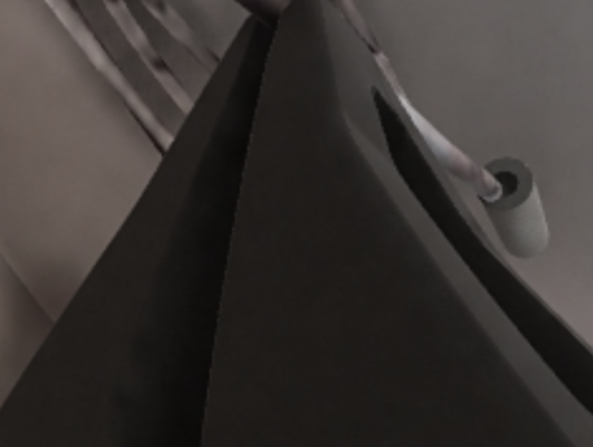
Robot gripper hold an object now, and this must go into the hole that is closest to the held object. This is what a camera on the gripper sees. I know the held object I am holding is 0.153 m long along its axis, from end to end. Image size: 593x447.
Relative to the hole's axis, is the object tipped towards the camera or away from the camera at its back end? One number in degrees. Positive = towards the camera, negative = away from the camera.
2
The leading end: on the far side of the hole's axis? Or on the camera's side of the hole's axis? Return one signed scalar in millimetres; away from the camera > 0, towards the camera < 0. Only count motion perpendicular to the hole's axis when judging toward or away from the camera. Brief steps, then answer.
Leading end at [491, 190], hole at [504, 183]
Gap along the axis ≈ 4.0 mm
Pushed straight in, it lands at [494, 196]
Its miss has a component of 8.6 px towards the camera
Scale that way ≈ 4.14 px/mm
Offset = 8.6 / 4.14 = 2.1 mm
Answer: -2.1
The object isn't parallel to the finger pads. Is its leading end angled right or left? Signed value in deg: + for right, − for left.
1
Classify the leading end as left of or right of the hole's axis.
Left
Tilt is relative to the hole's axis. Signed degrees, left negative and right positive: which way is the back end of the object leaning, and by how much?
-11°
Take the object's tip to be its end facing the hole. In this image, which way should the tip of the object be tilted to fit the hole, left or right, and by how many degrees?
Left, 11 degrees
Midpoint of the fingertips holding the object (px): [306, 28]
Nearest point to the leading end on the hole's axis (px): [501, 177]
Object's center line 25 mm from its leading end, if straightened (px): [471, 145]
